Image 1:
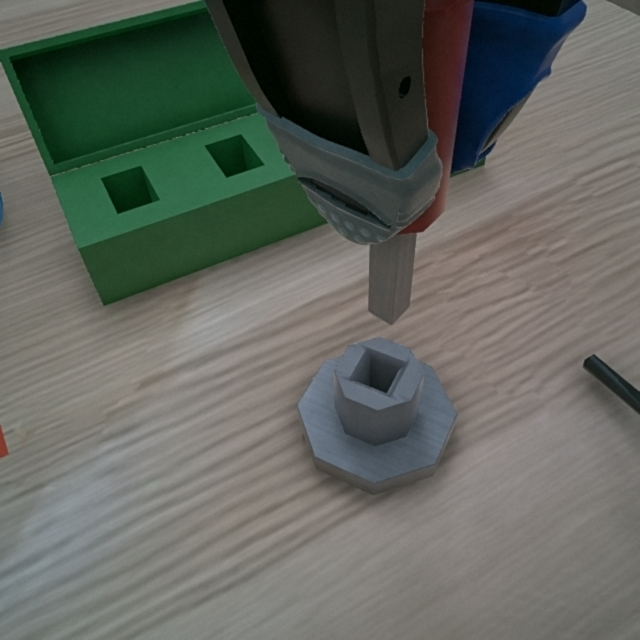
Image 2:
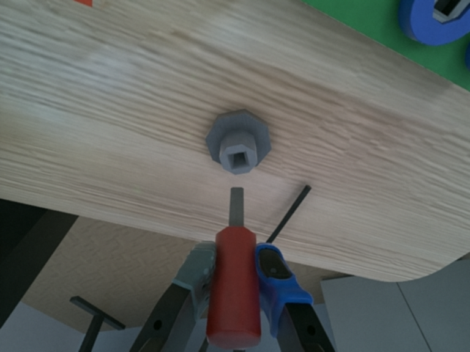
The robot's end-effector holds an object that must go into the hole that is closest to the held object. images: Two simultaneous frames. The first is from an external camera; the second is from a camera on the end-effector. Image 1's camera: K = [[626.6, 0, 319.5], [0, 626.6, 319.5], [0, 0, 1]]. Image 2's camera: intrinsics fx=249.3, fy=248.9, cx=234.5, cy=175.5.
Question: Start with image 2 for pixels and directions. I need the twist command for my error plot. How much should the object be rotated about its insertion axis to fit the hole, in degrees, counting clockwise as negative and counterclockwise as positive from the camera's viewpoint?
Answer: 12°
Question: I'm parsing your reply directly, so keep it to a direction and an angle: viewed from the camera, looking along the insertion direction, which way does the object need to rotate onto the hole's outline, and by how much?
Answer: counterclockwise 12°
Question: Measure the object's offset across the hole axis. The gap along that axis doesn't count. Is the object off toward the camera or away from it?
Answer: away
